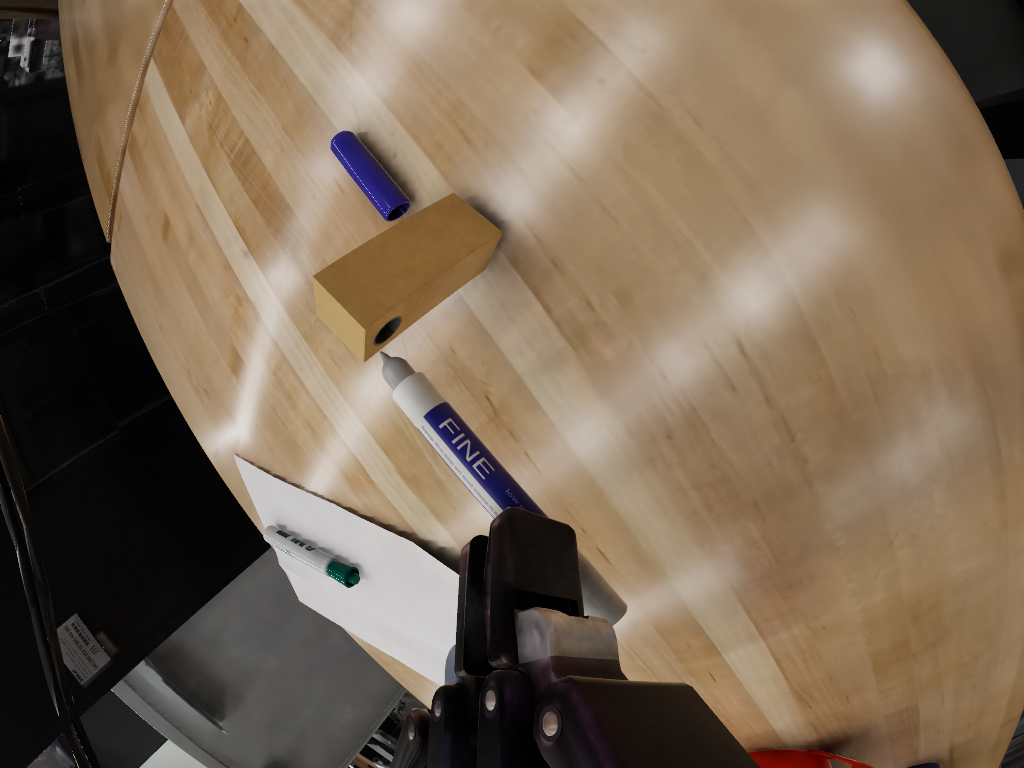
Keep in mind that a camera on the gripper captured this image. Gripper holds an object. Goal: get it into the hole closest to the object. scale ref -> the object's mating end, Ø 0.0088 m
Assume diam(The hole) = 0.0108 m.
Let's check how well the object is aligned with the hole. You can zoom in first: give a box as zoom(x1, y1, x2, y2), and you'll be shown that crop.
zoom(330, 290, 480, 440)
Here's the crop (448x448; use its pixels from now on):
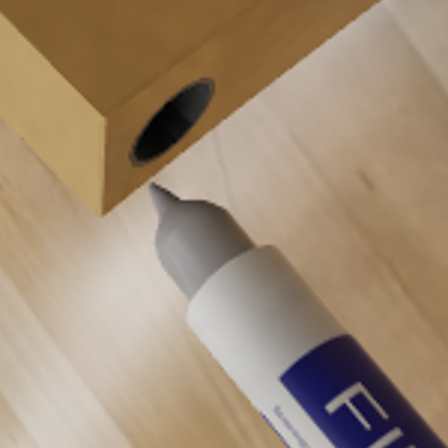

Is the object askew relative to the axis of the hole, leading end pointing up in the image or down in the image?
Up

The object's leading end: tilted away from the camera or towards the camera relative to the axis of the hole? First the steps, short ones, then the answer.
If it were straight, the object would be seen about 72° from end-on
It's seen about 61° from end-on
Its back end leans 72 - 61 = 11° towards the camera, so its leading end points away from the camera
Answer: Away

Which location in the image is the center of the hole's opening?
(172, 122)

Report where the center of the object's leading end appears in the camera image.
(151, 185)

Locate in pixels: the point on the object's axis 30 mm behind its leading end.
(327, 401)

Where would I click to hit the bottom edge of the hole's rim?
(136, 159)

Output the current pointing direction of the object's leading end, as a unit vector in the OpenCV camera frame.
[-0.66, -0.71, 0.25]

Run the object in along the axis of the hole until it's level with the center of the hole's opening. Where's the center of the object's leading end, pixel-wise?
(131, 165)

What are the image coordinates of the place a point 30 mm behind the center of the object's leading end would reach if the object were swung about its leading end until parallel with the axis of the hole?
(358, 387)
